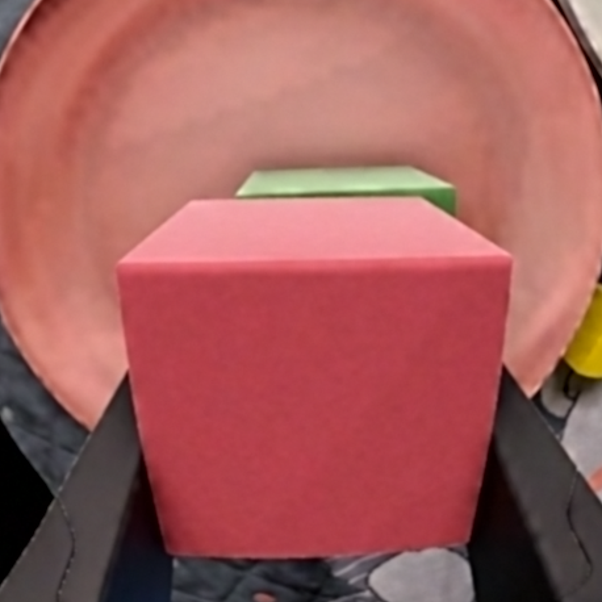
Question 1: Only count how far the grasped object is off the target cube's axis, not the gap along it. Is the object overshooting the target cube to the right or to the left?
left
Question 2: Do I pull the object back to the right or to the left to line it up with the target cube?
right
